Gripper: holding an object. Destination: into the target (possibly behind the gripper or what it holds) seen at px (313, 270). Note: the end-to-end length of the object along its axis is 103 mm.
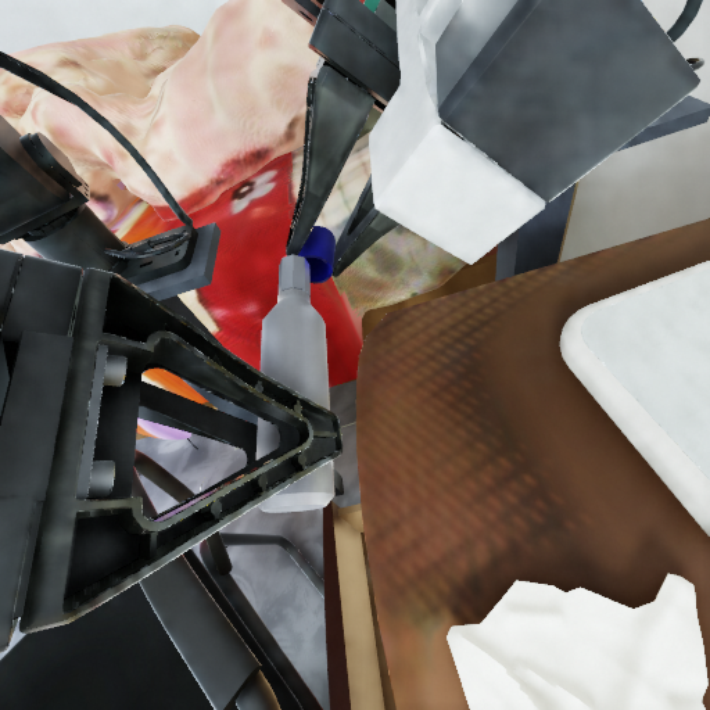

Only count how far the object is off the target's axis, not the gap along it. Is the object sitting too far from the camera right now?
No

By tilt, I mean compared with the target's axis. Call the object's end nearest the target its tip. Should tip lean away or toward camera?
away

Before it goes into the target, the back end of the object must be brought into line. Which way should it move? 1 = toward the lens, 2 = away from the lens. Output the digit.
1

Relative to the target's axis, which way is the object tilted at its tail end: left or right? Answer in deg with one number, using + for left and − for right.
-9

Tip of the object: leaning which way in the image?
Left
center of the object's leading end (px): (294, 265)
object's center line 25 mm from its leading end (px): (294, 310)
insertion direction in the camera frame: [0.04, -0.83, 0.56]
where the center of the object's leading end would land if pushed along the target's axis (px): (295, 259)
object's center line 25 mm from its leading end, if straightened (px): (286, 306)
